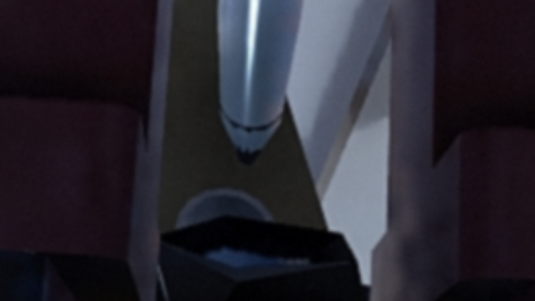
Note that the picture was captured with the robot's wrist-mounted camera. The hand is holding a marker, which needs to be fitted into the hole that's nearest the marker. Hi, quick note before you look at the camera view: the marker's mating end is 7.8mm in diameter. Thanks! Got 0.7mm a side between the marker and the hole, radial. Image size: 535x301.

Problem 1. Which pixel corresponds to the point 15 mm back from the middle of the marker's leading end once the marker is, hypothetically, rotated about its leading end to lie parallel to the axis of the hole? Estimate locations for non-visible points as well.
(262, 74)
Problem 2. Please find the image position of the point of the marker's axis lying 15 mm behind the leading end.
(254, 75)
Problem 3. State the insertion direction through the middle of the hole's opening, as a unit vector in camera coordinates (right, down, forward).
[-0.14, 0.69, 0.71]
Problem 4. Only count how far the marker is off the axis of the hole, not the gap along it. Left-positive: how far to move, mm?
1.0 mm
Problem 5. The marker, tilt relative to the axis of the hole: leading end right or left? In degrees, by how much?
3° right
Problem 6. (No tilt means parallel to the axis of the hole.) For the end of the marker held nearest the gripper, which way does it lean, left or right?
left
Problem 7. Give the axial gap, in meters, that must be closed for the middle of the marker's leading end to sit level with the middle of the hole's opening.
0.0030 m
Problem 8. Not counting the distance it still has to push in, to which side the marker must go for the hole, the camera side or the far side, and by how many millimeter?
To the camera side, 8.2 mm.
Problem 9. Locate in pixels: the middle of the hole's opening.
(226, 229)
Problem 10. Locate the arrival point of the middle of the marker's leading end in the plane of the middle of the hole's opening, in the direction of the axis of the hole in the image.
(244, 172)
